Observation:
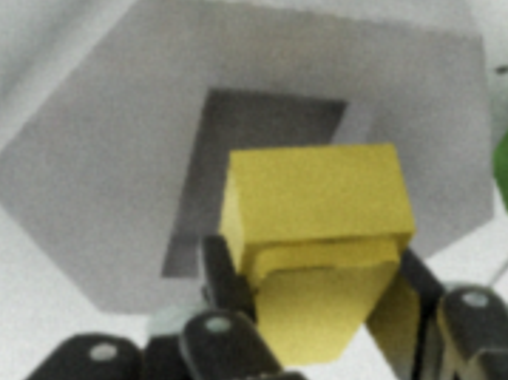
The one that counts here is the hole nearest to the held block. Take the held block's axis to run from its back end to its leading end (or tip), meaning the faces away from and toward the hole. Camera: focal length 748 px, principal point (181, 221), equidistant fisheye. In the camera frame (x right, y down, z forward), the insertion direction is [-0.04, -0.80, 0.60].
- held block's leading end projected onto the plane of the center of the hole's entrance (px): (285, 197)
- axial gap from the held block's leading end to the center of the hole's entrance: 0.0085 m
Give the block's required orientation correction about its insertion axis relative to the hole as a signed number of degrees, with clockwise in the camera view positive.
8.3°
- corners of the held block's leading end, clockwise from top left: (230, 150), (394, 142), (329, 280), (210, 289)
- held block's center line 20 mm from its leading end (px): (303, 309)
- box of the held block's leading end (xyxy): [210, 142, 394, 289]
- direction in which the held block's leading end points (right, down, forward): [-0.09, -0.88, 0.48]
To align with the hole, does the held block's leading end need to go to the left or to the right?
left
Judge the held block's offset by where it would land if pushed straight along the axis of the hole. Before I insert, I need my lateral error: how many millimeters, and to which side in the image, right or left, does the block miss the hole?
6.4 mm, right
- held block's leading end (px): (289, 226)
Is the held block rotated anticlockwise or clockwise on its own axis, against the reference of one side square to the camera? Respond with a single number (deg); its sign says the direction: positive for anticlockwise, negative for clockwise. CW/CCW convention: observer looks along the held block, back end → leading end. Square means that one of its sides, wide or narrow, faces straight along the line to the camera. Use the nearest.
-13.2
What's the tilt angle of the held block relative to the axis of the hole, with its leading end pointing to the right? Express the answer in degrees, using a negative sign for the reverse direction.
-1.3
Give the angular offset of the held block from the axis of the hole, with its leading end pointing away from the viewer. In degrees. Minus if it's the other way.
-8.8
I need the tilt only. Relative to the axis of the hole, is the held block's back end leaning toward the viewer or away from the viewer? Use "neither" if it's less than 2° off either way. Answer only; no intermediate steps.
away
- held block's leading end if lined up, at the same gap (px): (261, 231)
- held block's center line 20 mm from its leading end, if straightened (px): (300, 303)
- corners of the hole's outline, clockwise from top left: (208, 85), (381, 105), (291, 284), (160, 277)
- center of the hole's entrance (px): (257, 201)
